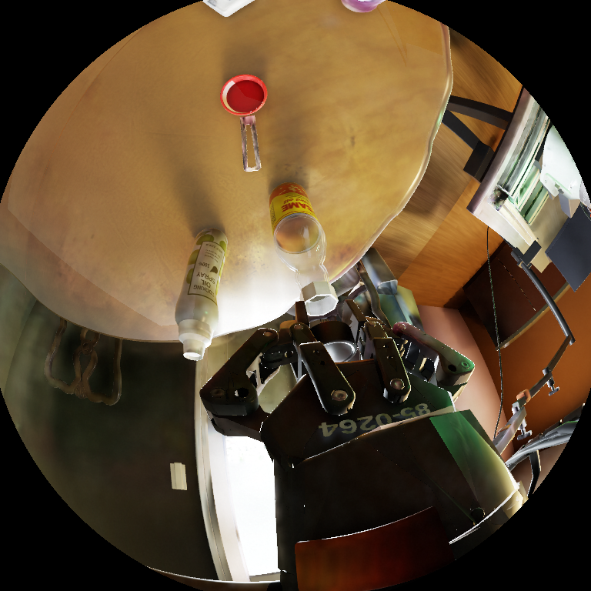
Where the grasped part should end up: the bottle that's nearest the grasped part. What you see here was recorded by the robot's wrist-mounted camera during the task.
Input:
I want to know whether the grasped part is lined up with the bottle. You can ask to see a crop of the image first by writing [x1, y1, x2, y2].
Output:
[260, 260, 380, 380]
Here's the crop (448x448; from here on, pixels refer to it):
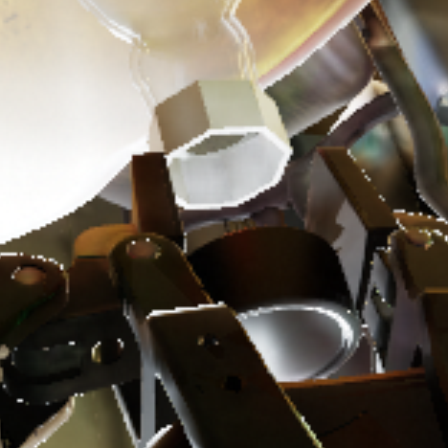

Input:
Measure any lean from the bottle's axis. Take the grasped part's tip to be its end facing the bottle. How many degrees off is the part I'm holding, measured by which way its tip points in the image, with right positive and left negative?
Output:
2°

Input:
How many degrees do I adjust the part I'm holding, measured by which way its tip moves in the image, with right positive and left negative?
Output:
-2°

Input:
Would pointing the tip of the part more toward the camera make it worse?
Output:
No

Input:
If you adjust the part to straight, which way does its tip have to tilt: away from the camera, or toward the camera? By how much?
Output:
Toward the camera, 9 degrees

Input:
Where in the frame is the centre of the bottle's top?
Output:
(224, 170)

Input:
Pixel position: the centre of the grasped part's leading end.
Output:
(253, 282)

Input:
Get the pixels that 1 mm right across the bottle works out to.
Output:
4.6

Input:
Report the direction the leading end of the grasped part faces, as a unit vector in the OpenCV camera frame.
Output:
[-0.08, -0.67, 0.74]

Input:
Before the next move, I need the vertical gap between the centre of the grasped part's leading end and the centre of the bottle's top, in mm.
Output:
28.2 mm

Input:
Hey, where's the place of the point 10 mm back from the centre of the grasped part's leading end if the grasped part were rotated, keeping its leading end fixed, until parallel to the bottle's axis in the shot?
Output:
(265, 327)

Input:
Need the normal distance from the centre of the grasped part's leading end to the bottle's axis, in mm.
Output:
0.9 mm
